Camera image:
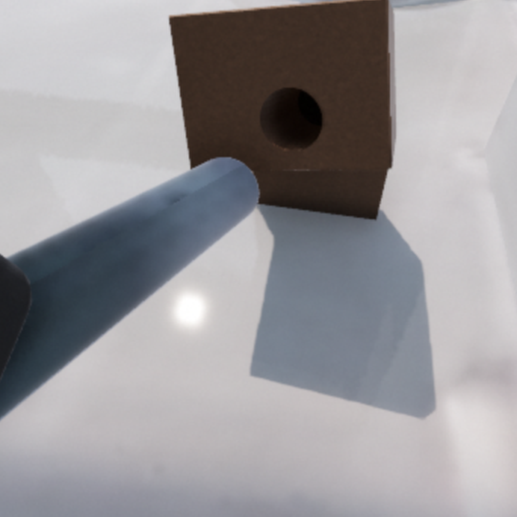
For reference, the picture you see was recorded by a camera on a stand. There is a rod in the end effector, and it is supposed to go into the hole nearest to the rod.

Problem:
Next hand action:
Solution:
Tilt the rod's tail end 6° to the right, pivoting on its leading end. Move the rod 4.8 mm to the right and 7.8 mm toward the top of the picture. Then guide it straight in.
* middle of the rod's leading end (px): (231, 187)
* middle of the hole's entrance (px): (290, 120)
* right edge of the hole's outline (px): (322, 121)
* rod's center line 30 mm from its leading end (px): (74, 287)
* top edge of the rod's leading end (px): (228, 155)
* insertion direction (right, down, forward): [0.18, -0.27, 0.95]
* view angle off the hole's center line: 17°
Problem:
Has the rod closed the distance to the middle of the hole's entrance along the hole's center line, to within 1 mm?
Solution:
no
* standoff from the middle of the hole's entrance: 18.6 mm
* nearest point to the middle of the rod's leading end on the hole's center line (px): (259, 138)
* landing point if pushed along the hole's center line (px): (267, 159)
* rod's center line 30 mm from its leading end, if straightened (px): (104, 285)
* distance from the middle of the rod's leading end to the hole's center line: 9.1 mm
